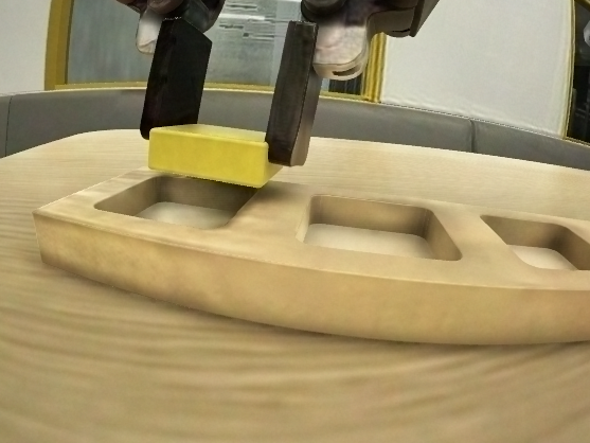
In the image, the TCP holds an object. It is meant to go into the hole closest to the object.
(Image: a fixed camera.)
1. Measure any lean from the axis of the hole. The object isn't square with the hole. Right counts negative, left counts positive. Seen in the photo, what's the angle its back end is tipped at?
-4°
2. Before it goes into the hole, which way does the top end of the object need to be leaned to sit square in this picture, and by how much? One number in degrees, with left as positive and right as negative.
4°
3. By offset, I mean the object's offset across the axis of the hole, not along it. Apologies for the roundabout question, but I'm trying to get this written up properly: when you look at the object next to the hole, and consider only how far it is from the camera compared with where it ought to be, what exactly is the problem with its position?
It's too far from the camera
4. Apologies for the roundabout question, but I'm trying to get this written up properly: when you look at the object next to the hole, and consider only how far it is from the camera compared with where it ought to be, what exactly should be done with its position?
Move it closer to the camera
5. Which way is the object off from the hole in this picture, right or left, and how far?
Right, 11 mm
